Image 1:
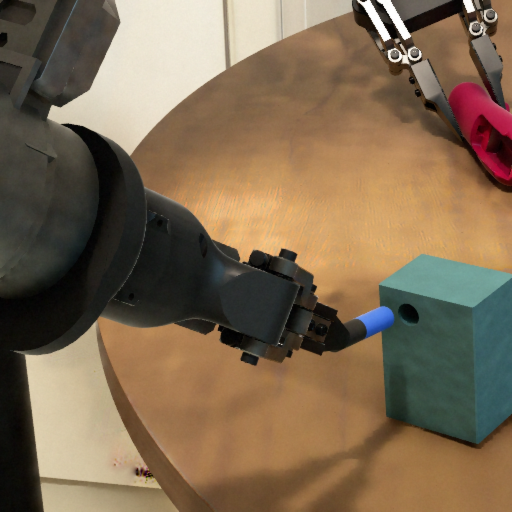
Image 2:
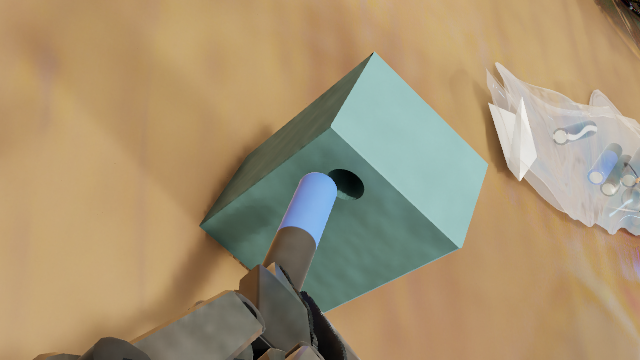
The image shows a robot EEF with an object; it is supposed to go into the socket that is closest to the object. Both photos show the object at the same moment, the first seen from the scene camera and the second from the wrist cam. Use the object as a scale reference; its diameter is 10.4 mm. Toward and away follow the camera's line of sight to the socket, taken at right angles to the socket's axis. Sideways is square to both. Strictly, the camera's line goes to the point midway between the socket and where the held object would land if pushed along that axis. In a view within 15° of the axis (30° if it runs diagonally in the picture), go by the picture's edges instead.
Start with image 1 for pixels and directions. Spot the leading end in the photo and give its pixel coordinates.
(386, 316)
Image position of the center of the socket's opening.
(408, 314)
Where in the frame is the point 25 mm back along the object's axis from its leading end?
(356, 330)
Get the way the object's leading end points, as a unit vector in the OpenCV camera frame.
[0.60, -0.22, 0.77]
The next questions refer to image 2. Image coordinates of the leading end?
(319, 185)
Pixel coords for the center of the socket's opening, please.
(344, 184)
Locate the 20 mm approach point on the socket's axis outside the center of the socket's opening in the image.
(319, 234)
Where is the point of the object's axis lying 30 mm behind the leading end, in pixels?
(288, 258)
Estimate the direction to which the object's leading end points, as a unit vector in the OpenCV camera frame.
[0.24, -0.56, 0.79]
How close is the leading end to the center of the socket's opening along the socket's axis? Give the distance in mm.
7.9 mm
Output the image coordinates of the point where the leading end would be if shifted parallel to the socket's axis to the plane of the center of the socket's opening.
(329, 166)
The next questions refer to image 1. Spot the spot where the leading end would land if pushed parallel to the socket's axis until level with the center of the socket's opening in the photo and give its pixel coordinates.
(395, 309)
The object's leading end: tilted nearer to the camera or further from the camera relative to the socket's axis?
further
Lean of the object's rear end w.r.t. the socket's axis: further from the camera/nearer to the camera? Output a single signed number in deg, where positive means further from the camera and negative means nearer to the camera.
-7
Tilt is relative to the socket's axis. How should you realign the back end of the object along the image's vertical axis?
Tilt it down
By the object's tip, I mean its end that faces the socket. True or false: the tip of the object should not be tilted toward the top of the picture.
False
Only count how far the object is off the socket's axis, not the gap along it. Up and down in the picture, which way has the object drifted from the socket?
Up
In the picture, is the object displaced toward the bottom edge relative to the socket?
No
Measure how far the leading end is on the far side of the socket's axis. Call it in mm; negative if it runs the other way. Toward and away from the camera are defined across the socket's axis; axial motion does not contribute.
+4.3
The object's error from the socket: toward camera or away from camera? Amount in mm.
Away from camera, 4.3 mm.
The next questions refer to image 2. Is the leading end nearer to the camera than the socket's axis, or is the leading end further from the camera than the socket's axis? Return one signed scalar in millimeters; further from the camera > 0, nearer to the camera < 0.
-3.4
